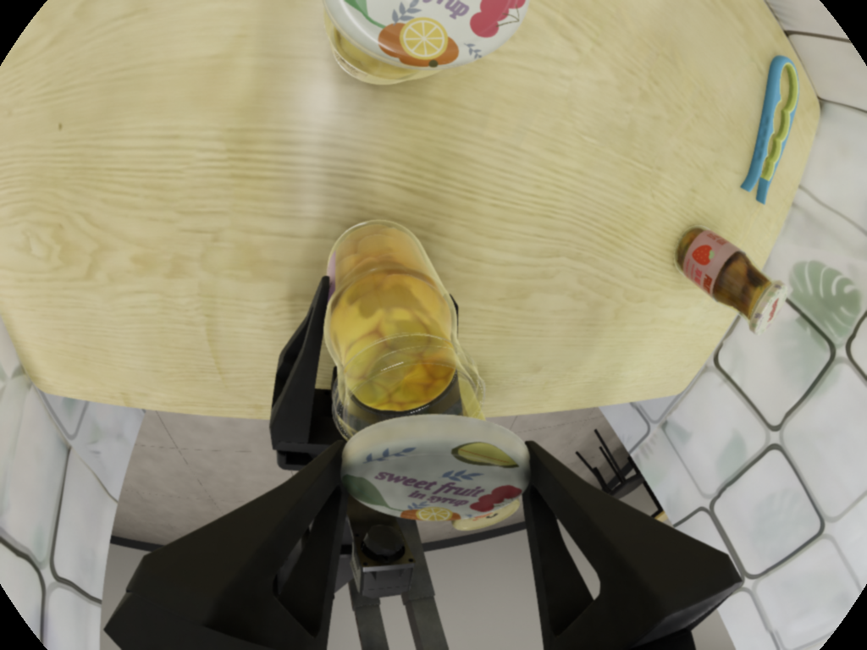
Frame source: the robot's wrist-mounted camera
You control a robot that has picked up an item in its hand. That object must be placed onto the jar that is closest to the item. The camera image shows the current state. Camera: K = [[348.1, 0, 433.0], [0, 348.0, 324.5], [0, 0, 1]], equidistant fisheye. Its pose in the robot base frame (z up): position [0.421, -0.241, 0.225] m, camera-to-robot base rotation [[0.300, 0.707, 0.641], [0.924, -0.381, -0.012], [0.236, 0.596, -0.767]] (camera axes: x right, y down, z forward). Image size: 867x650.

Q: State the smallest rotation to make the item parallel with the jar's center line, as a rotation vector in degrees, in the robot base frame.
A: [-14, 4, 0]

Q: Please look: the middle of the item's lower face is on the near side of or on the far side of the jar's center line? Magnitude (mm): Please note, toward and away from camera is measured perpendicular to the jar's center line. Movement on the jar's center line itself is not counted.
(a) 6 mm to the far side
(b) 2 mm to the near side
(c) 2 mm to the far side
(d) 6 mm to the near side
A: c

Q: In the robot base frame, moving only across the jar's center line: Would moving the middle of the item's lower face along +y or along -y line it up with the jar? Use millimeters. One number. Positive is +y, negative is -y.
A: -2
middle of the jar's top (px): (413, 417)
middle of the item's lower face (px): (435, 467)
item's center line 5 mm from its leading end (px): (435, 481)
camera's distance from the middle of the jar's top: 12.3 cm
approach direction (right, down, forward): [-0.24, -0.60, 0.77]
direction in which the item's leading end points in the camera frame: [0.01, -0.62, 0.78]
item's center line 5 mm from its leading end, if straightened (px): (439, 481)
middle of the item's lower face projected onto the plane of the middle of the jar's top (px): (421, 418)
